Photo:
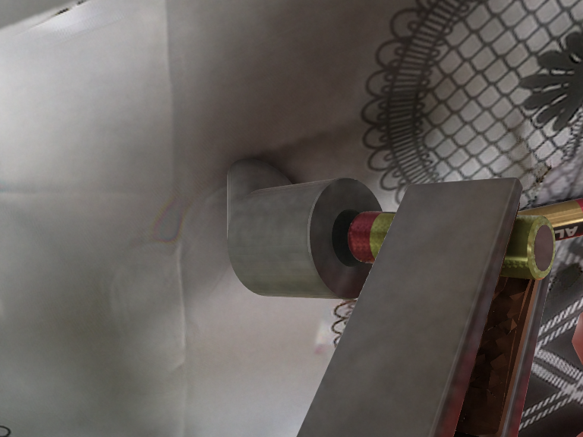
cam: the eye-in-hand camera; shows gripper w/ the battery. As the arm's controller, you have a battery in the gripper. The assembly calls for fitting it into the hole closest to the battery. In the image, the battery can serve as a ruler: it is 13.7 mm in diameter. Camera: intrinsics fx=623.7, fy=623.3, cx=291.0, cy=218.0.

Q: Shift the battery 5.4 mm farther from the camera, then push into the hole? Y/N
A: No. Tilt the battery's rear end 5.3° up in the image, pivoting on its leading end. Then make that move, and guide it straight in.
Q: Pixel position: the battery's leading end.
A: (357, 236)
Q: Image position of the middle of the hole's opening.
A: (351, 237)
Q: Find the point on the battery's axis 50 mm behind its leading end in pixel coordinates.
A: (543, 247)
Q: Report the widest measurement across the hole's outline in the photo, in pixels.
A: 58 px
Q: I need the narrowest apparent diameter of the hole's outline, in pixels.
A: 37 px
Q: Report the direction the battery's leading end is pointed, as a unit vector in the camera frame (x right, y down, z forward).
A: [-0.72, -0.03, 0.70]
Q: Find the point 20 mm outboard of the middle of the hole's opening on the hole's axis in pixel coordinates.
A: (410, 234)
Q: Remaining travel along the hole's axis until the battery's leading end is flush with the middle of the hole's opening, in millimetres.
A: 6.8 mm
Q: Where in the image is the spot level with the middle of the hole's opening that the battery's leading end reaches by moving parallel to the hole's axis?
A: (338, 237)
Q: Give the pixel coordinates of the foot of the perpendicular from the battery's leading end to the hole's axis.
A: (370, 236)
